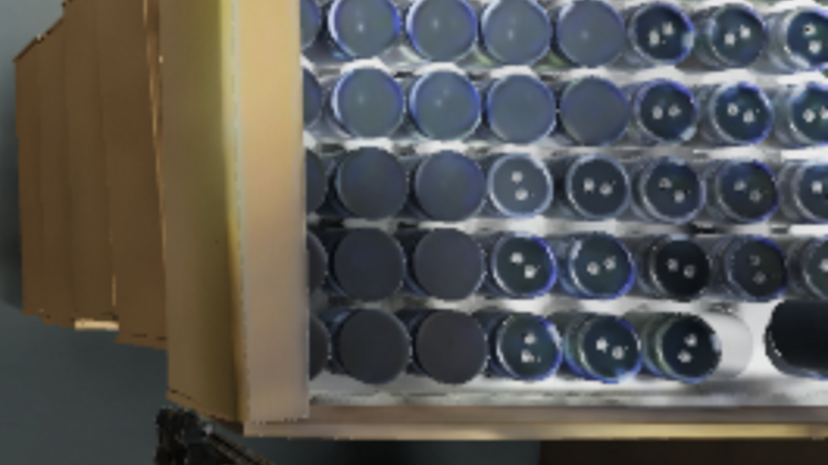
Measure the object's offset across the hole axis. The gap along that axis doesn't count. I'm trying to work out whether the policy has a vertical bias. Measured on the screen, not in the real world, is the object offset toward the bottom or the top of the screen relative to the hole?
Top
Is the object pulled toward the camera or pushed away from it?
pushed
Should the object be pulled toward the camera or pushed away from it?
pulled
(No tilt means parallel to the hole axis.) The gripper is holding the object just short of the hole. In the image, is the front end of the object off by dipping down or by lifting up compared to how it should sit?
down
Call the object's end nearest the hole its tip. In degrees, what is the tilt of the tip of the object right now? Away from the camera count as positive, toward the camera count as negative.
-6.3°
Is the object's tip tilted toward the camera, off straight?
Yes.
